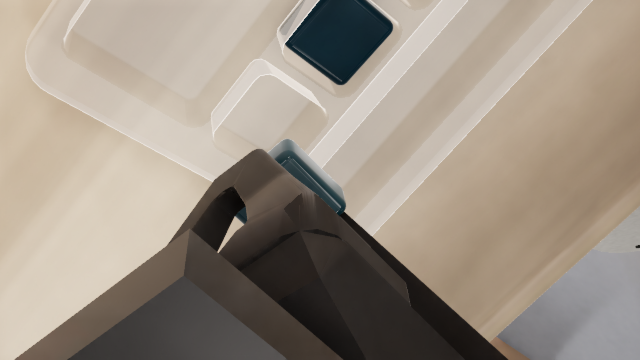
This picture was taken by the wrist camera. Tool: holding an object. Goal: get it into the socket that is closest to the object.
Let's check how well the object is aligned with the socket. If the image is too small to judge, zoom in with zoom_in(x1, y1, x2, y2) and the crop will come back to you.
zoom_in(150, 0, 430, 280)
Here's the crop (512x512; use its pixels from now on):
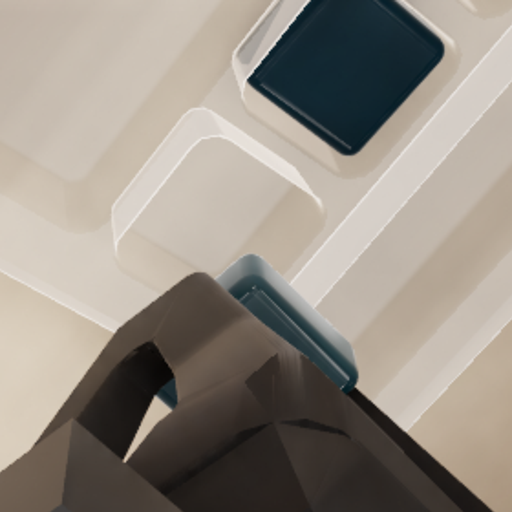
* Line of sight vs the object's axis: 28 degrees
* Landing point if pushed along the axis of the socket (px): [224, 280]
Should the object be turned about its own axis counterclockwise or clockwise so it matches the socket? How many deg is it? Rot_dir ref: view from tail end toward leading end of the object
9 degrees counterclockwise
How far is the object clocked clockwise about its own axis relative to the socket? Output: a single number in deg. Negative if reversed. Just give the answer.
9
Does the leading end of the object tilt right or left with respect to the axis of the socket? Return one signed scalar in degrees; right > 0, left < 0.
8
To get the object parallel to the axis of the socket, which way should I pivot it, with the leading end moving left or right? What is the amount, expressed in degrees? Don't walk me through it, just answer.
8 degrees left
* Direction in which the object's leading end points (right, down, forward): [-0.07, -0.45, 0.89]
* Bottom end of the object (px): [247, 344]
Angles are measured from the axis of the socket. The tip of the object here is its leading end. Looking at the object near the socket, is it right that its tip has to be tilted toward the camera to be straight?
Yes
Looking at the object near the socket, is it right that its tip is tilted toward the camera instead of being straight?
No
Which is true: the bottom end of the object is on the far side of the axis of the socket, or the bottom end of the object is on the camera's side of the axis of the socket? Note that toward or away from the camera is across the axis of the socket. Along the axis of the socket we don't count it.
Far side
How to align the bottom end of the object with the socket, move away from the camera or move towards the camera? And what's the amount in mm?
7 mm towards
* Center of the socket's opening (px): [221, 235]
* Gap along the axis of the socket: 16 mm
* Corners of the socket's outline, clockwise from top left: [209, 126], [335, 211], [231, 332], [103, 259]
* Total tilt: 12 degrees
